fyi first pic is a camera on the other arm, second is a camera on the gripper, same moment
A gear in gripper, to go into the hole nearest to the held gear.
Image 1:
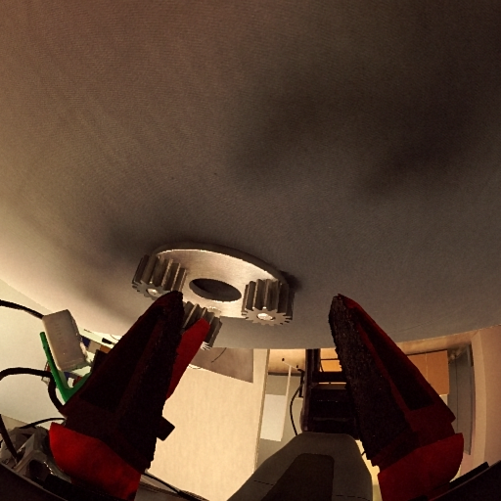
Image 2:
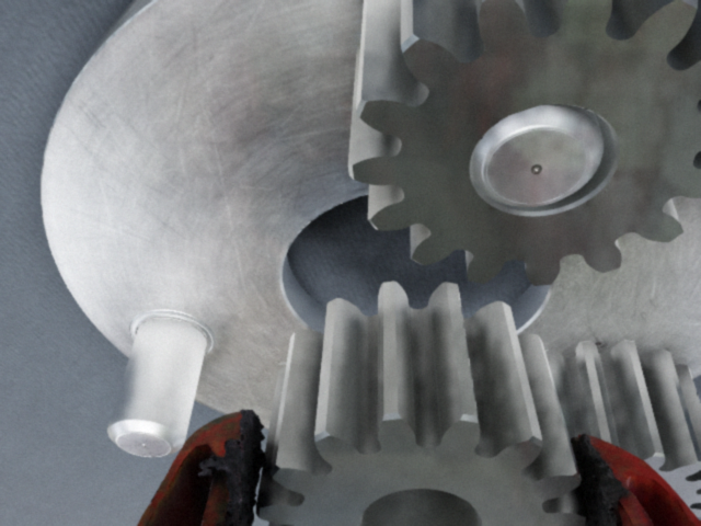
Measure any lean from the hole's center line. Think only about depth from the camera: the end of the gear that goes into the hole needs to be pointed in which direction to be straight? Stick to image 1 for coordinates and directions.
Toward the camera
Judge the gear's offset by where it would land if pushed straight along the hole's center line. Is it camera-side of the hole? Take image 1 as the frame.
Yes.
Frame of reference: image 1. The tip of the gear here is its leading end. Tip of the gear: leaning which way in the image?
Right
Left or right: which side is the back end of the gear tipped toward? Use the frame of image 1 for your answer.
Left
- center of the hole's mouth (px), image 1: (214, 291)
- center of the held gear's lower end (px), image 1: (201, 314)
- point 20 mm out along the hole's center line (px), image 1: (210, 311)
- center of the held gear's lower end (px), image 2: (412, 385)
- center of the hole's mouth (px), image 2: (414, 288)
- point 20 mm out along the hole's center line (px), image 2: (416, 378)
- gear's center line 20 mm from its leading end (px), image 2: (418, 493)
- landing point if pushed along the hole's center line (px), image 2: (411, 262)
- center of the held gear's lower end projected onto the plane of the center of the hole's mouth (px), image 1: (207, 289)
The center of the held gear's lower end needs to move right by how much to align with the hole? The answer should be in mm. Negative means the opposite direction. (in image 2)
0.6
